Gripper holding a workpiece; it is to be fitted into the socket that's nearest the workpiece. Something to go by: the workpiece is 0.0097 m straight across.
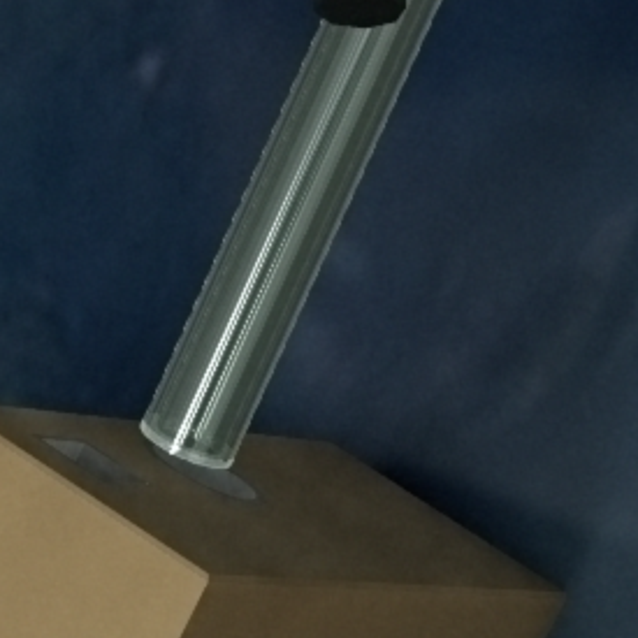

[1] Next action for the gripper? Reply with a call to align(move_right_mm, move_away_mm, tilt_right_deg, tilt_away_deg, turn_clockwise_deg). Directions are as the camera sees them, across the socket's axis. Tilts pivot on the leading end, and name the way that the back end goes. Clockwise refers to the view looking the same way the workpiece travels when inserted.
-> align(2.9, 6.0, 3, 4, 0)
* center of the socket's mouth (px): (204, 471)
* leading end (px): (185, 445)
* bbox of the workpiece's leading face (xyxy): [140, 421, 231, 468]
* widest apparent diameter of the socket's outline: 114 px
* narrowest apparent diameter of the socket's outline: 24 px
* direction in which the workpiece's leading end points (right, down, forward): [-0.42, 0.88, 0.23]
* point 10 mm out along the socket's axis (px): (249, 384)
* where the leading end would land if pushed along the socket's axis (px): (173, 469)
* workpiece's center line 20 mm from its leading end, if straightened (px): (276, 268)
